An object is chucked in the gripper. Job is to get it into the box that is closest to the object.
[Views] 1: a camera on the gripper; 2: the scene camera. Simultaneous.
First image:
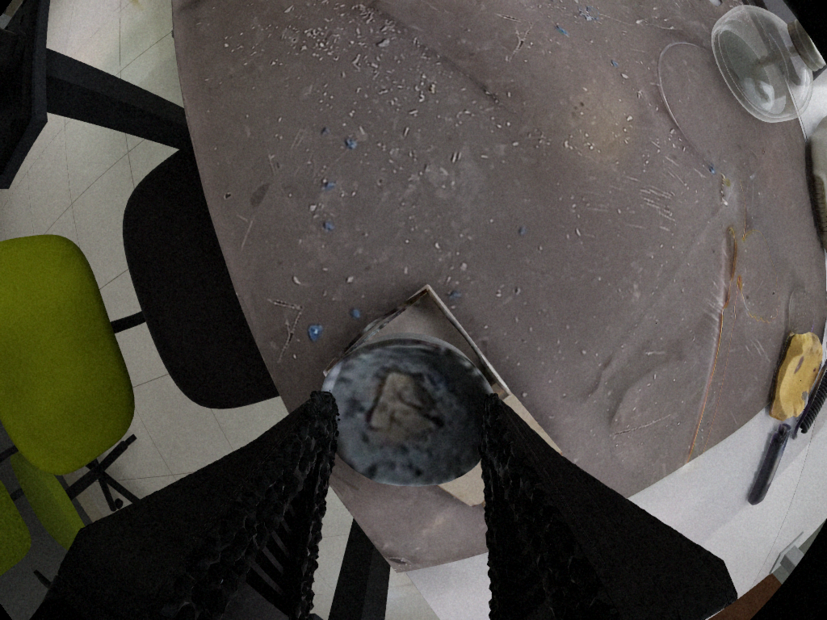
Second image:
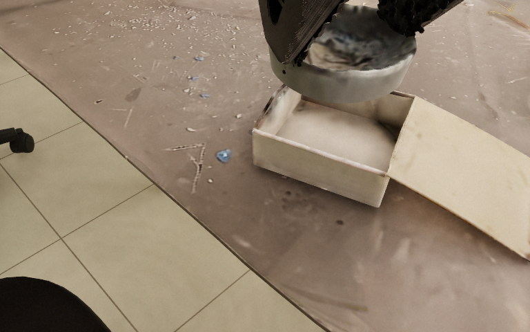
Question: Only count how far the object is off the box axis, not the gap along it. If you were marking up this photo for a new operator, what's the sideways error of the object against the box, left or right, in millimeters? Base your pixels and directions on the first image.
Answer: Left, 3.0 mm
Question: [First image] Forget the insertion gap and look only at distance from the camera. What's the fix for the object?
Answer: Move it away from the camera.
